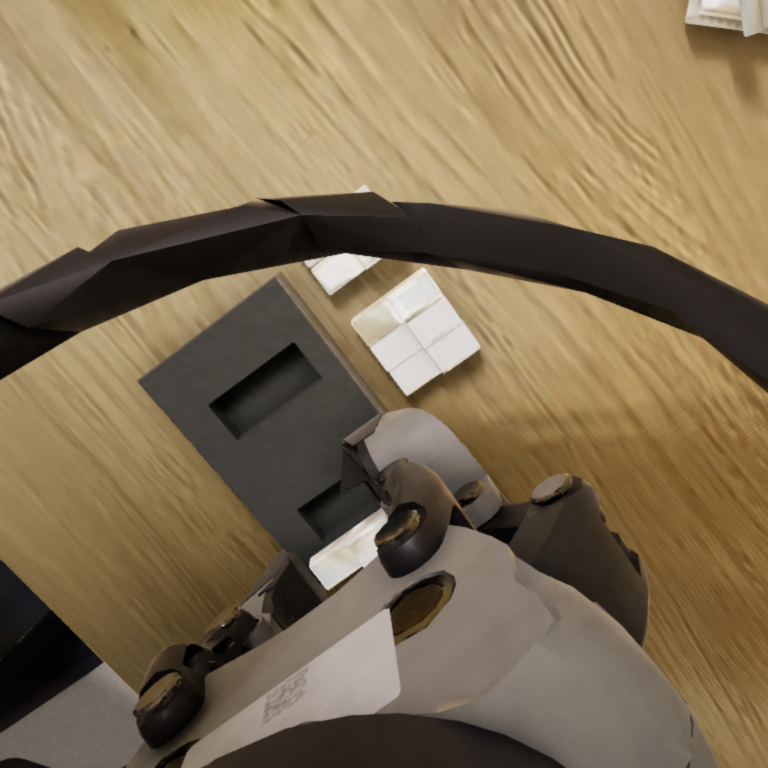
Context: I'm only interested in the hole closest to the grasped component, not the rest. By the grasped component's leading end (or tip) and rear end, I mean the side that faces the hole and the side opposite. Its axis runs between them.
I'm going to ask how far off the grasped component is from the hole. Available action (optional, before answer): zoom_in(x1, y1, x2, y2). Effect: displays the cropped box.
zoom_in(200, 410, 470, 680)
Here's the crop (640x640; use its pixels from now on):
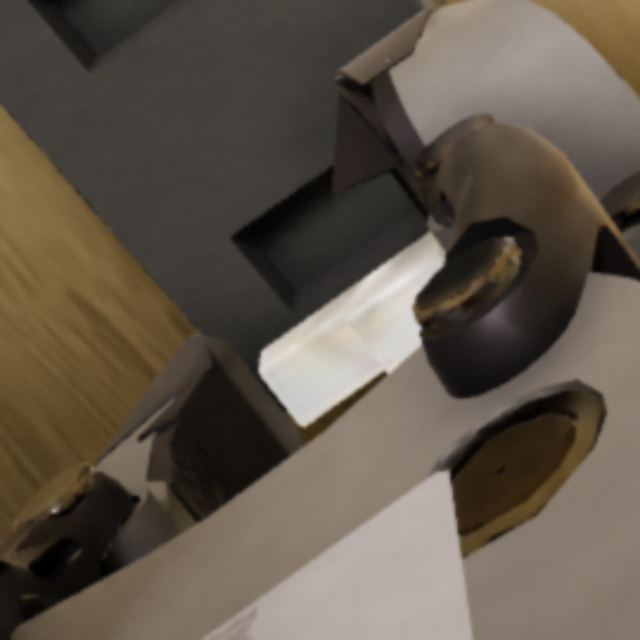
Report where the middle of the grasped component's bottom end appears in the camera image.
[368, 318]
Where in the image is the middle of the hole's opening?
[359, 209]
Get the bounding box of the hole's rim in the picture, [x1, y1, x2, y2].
[228, 100, 491, 315]
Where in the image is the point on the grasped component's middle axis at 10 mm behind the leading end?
[370, 351]
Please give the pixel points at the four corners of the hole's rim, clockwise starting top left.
[228, 237], [427, 100], [491, 182], [294, 315]
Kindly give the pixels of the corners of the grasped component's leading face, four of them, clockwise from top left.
[259, 351], [433, 227], [476, 285], [303, 407]
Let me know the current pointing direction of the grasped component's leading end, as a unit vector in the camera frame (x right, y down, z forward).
[-0.07, -0.14, 0.99]
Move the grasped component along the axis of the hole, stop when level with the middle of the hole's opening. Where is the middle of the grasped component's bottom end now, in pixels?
[368, 295]
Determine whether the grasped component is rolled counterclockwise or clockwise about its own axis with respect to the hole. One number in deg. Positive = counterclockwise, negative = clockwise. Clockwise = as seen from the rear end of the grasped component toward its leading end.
-1
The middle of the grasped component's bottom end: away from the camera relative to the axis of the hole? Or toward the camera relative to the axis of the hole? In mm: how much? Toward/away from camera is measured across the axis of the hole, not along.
Away, 11.5 mm
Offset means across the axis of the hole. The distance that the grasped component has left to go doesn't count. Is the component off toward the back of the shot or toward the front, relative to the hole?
Toward the back
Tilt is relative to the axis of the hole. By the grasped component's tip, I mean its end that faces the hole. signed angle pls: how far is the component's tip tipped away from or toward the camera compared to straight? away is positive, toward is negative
+7°
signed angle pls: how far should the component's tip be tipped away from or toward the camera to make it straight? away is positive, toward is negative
-7°
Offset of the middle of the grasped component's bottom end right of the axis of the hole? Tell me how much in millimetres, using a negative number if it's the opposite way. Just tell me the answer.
1.5
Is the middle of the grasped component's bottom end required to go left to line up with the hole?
Yes
